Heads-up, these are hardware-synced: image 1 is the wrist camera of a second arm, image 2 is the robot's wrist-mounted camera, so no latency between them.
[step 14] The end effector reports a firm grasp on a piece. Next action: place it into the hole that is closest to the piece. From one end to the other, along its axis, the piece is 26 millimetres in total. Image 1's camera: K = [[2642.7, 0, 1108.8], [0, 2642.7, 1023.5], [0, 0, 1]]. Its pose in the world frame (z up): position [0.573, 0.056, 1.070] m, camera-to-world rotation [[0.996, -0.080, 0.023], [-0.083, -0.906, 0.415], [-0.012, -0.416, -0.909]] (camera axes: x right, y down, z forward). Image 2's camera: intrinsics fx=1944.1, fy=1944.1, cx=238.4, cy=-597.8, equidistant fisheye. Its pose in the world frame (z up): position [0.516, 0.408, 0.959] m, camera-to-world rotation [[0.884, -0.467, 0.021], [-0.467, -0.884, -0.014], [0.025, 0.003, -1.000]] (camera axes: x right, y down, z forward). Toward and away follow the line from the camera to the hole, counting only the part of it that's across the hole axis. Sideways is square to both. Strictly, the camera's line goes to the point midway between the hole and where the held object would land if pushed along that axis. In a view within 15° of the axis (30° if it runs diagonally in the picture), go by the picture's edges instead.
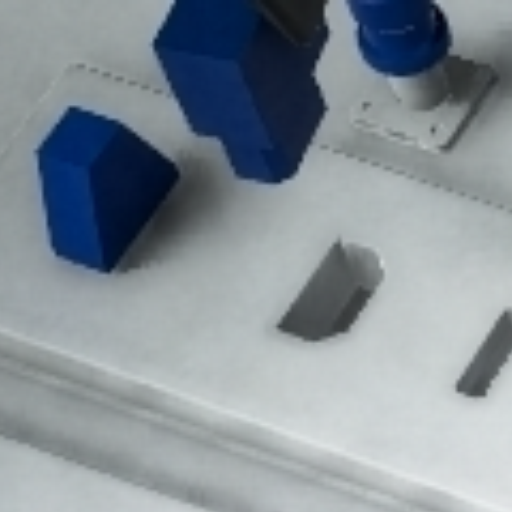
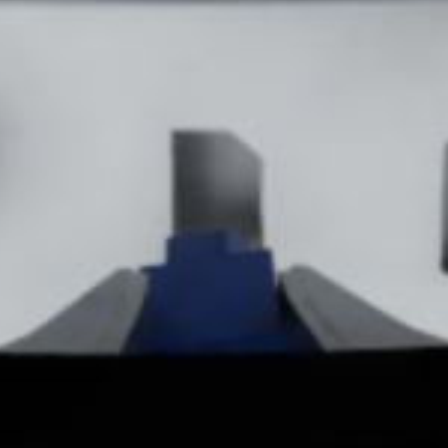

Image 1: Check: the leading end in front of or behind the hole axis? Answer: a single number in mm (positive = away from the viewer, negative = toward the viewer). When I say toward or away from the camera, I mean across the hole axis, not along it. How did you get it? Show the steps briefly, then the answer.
Image 1: leading end at [284, 136], hole at [336, 292]
Image 2: leading end at [220, 306], hole at [218, 207]
Let g be the gap along the axis, d the offset away from image 1's camera, and s the offset to the right in image 1
s ≈ 1.6 mm
In image 1 it looks 21.5 mm out along the axis: 0.68 g + 0.73 d = 21.5
In image 2 it looks 9.8 mm out along the axis: 0.4 g - 0.64 d - 0.65 s = 9.8
Solving: g = 29.8 mm, d = 1.7 mm
So: 1.7
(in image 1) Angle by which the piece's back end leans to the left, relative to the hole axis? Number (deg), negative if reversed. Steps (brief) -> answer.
Leading end at [284, 136]
20 mm back along its center line: [239, 29]
If it were straight, that would be at [239, 27]
The difference has a component of 0.8 px to the left
At about 7.67 px/mm, that's 0.8 / 7.67 = 0.1 mm
Its back end leans asin(0.1 / 20) = 0° that way
So: 0
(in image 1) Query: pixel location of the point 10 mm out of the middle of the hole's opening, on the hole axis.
[317, 246]
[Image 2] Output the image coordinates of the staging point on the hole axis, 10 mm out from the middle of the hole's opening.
[219, 244]
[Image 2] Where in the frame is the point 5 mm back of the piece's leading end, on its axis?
[222, 330]
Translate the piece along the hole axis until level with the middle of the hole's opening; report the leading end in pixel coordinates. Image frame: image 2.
[216, 187]
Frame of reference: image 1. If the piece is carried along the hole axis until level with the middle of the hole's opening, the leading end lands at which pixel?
[343, 280]
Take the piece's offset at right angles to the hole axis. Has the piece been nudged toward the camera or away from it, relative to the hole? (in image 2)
Toward it
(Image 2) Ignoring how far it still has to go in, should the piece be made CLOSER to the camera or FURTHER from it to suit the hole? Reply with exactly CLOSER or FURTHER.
FURTHER
